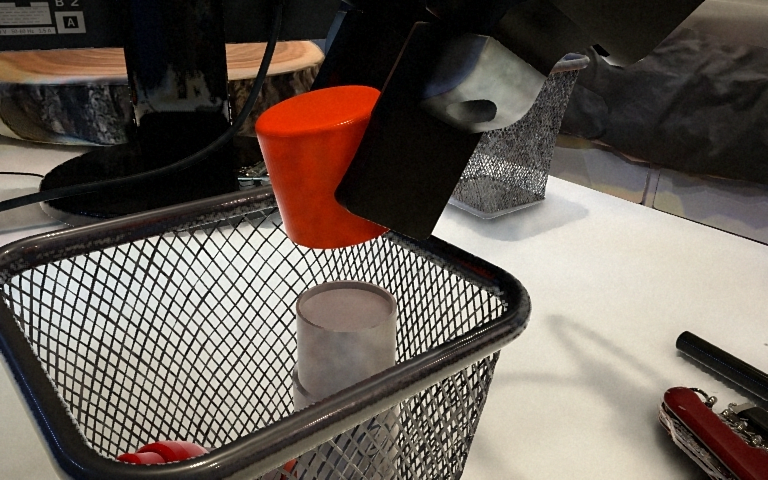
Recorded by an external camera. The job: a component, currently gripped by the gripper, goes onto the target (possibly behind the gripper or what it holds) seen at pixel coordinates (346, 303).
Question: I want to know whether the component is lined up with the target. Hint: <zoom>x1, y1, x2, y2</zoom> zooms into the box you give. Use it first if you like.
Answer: <zoom>120, 40, 440, 360</zoom>
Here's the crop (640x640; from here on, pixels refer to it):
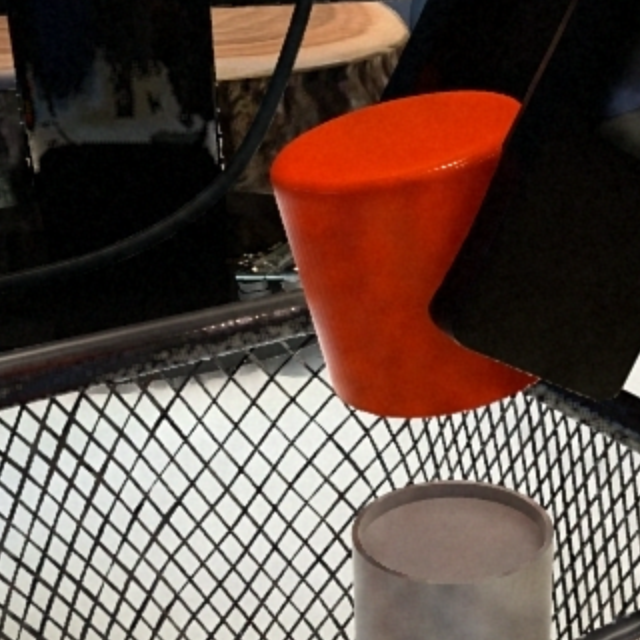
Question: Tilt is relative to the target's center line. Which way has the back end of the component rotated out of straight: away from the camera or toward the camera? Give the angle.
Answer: Toward the camera, 5°
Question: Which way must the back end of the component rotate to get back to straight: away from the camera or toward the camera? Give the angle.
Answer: Away from the camera, 5°
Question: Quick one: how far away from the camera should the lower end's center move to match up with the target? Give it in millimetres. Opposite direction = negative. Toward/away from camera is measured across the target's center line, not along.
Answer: -1
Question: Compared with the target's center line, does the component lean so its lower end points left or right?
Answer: right
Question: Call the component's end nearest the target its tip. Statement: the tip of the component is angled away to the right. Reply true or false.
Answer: true
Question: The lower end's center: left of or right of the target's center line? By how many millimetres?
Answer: 0 mm
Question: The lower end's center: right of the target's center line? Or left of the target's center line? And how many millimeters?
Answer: 0 mm
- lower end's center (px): [452, 352]
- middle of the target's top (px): [452, 527]
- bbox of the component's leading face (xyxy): [332, 294, 573, 419]
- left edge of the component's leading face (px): [332, 376]
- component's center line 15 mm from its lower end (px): [421, 228]
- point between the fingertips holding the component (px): [449, 318]
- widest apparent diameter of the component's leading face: 248 px
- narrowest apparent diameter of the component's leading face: 113 px
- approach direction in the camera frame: [-0.03, 0.91, 0.42]
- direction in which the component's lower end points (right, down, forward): [0.19, 0.85, 0.50]
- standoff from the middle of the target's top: 22 mm
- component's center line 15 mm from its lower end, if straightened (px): [453, 220]
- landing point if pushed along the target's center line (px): [452, 525]
